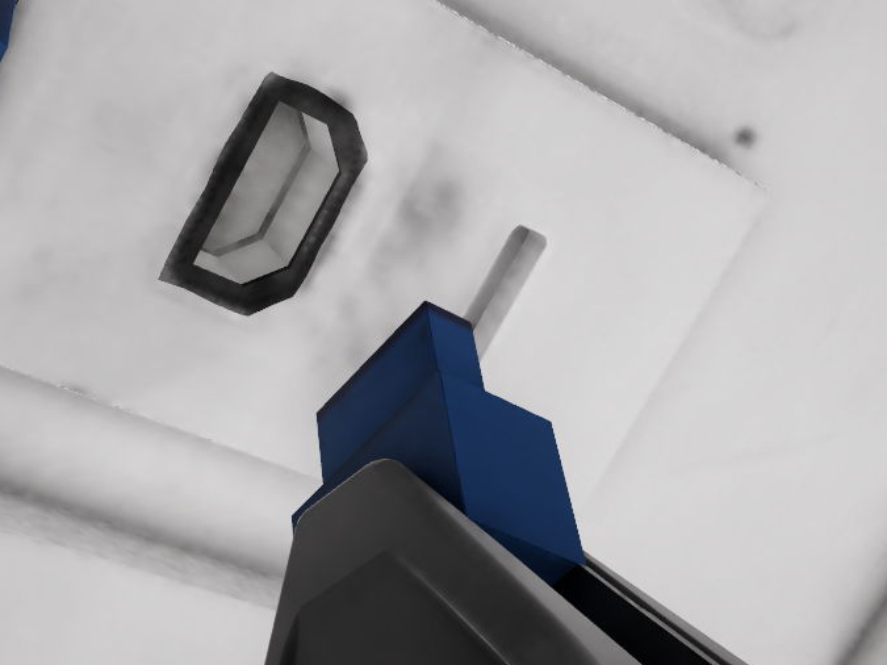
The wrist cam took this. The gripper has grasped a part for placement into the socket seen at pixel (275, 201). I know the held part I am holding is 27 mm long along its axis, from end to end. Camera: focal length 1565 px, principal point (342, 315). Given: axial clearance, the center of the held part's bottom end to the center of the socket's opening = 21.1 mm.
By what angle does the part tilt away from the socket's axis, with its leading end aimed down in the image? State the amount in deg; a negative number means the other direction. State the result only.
-19
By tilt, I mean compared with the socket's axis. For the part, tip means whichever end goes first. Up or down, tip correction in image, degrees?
Down 19°
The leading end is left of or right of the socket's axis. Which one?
right
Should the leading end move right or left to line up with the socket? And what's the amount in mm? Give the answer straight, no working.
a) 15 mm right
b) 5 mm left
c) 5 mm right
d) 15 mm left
b
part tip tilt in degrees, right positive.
16
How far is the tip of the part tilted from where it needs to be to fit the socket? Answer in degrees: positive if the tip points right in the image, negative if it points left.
+16°
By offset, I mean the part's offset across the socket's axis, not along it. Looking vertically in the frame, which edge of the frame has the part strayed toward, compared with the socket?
The bottom edge
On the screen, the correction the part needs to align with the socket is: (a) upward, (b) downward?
(a) upward
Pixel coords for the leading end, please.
(403, 374)
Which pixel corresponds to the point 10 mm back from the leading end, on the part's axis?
(416, 457)
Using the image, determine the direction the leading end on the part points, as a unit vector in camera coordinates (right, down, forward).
[-0.08, -0.68, 0.73]
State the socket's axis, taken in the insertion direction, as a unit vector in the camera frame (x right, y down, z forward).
[-0.37, -0.38, 0.85]
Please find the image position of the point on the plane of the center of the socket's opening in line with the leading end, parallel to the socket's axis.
(320, 290)
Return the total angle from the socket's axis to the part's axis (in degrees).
25°
